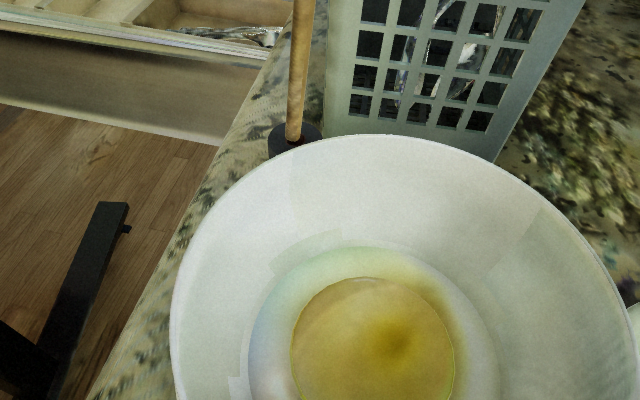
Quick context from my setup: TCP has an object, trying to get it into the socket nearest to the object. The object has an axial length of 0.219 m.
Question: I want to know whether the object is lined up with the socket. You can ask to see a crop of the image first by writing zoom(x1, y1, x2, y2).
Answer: zoom(210, 70, 370, 230)
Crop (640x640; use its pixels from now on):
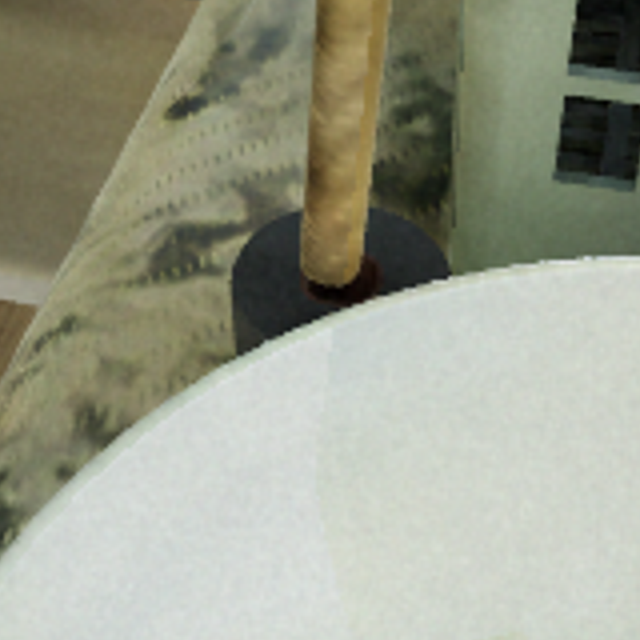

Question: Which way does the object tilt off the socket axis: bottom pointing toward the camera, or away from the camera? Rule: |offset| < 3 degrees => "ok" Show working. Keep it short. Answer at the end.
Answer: Bottom at [330, 265]
20 mm back along its center line: [344, 107]
If it were straight, that would be at [327, 72]
The difference has a component of 30.4 px toward the camera
At about 8.23 px/mm, that's 30.4 / 8.23 = 3.7 mm
Its tail end leans asin(3.7 / 20) = 11° that way, so its bottom points away from the camera
So: Away

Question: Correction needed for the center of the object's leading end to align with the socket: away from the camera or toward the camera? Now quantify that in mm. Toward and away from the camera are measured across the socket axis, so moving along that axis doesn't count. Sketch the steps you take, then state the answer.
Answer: Bottom at [330, 265], socket at [341, 277]
Gap along the axis ≈ 10.0 mm
Pushed straight in, it lands at [330, 346]
Its miss has a component of 68.8 px toward the camera
Scale that way ≈ 7.67 px/mm
Offset = 68.8 / 7.67 = 9.0 mm
So: 9.0 mm away

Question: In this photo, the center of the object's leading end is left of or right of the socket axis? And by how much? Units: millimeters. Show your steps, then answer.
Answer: Bottom at [330, 265], socket at [341, 277]
Gap along the axis ≈ 10.0 mm
Pushed straight in, it lands at [330, 346]
Its miss has a component of 11.4 px left
Scale that way ≈ 10.85 px/mm
Offset = 11.4 / 10.85 = 1.1 mm
So: 1.1 mm left

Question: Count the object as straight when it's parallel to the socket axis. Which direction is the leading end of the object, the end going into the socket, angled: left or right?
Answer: left

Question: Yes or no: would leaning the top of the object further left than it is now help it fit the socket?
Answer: yes
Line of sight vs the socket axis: 46 degrees
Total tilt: 11 degrees
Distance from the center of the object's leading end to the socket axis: 9.0 mm
